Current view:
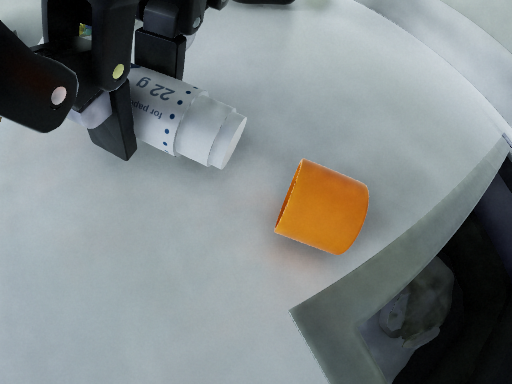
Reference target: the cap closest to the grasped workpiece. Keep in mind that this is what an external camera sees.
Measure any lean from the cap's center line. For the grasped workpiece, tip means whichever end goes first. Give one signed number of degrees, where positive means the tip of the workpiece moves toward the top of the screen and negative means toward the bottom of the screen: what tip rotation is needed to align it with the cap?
5
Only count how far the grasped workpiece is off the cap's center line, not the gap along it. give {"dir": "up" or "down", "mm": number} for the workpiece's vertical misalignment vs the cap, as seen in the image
{"dir": "up", "mm": 10.2}
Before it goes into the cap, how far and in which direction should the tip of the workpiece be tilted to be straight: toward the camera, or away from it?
7° toward the camera
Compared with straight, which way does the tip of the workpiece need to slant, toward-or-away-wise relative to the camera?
Toward the camera
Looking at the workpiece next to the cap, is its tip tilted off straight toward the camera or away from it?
Its tip is tilted off away from the camera.
